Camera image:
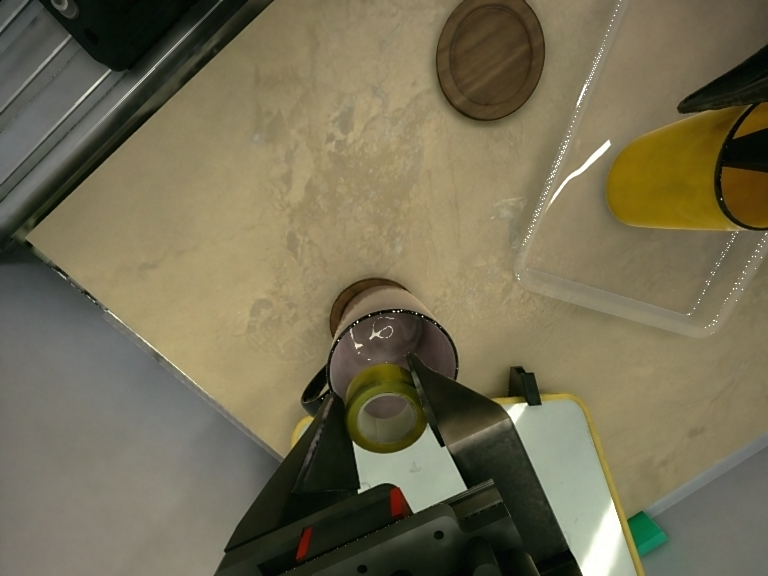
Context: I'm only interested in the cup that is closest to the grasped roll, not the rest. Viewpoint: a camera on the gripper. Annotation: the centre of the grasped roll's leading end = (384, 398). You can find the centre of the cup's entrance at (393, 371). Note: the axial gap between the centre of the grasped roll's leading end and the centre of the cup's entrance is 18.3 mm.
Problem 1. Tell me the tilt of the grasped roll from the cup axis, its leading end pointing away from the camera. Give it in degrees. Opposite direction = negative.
0

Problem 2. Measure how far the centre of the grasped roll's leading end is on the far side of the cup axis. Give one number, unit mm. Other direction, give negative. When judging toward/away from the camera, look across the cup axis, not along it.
+5.6

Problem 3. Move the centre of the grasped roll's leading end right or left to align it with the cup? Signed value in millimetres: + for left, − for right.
-8.7

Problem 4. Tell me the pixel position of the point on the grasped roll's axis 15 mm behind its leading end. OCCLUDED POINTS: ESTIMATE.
(386, 415)

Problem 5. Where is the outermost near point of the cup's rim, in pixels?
(384, 312)

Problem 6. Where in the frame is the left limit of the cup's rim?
(331, 382)

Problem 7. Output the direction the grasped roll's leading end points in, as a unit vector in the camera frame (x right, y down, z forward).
[-0.07, -0.24, 0.97]

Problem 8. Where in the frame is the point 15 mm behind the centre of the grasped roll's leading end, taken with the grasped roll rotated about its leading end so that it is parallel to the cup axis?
(386, 415)

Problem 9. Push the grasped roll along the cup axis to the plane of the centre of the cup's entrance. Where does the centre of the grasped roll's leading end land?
(382, 381)
